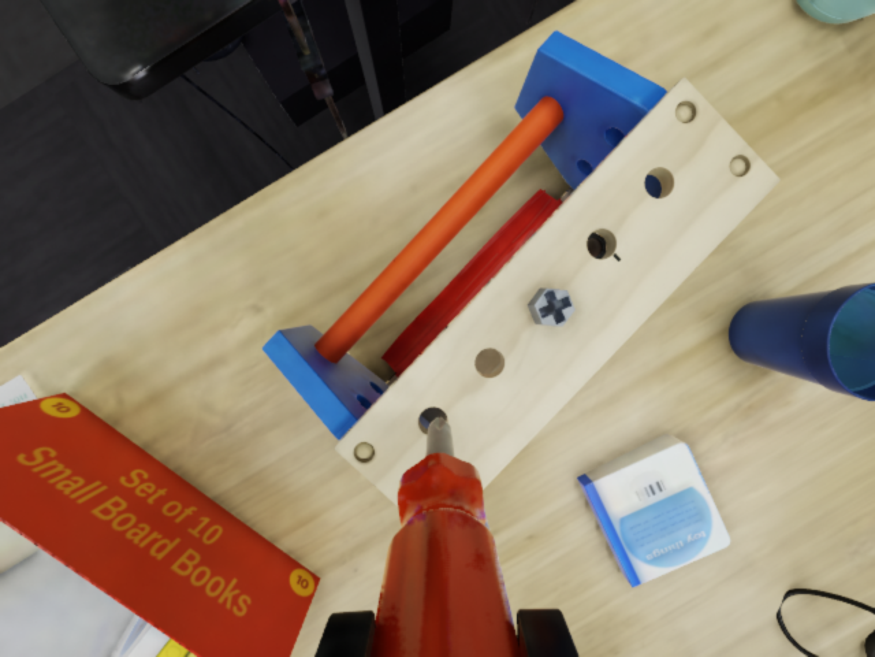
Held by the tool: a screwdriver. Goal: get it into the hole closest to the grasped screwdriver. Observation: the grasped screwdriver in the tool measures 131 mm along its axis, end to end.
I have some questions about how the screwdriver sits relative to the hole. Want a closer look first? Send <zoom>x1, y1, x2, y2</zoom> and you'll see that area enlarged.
<zoom>370, 350, 510, 490</zoom>
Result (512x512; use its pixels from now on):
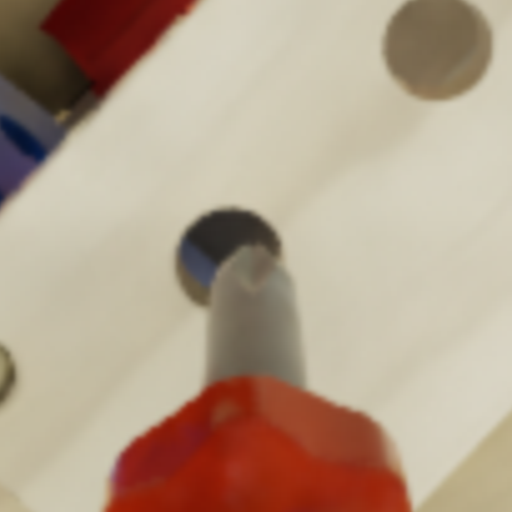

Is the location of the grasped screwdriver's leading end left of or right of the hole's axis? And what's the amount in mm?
2.8 mm right

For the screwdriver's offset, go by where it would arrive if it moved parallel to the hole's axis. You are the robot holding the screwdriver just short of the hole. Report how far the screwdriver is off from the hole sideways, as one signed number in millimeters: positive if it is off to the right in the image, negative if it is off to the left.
+2.8 mm

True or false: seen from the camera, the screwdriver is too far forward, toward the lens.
True

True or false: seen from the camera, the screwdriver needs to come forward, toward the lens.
False

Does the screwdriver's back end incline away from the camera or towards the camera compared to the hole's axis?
away

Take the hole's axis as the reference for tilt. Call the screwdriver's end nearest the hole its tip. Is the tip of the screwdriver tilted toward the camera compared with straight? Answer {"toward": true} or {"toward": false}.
{"toward": true}
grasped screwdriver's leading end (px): (252, 260)
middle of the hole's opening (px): (230, 261)
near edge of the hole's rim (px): (226, 208)
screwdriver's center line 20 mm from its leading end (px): (254, 334)
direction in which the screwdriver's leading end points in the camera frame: [-0.01, -0.13, 0.99]
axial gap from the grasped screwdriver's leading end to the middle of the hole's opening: 17.6 mm
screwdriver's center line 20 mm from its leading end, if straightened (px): (258, 322)
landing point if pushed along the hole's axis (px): (247, 217)
